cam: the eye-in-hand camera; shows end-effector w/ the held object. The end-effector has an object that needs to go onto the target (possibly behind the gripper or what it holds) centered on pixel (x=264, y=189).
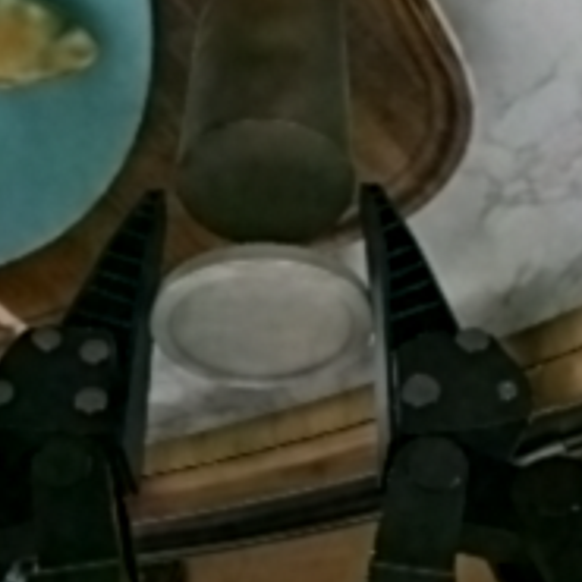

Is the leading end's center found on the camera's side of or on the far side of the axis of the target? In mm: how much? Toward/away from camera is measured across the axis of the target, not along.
4.6 mm to the far side
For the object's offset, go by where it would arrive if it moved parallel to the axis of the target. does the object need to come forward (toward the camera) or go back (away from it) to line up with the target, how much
forward, 4.6 mm
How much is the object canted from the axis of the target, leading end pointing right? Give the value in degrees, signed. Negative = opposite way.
-1
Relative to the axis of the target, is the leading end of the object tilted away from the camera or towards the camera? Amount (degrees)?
0°
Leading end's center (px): (262, 312)
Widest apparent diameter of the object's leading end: 218 px
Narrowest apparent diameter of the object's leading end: 128 px
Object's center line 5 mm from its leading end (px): (262, 333)
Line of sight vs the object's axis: 54°
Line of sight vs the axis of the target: 45°
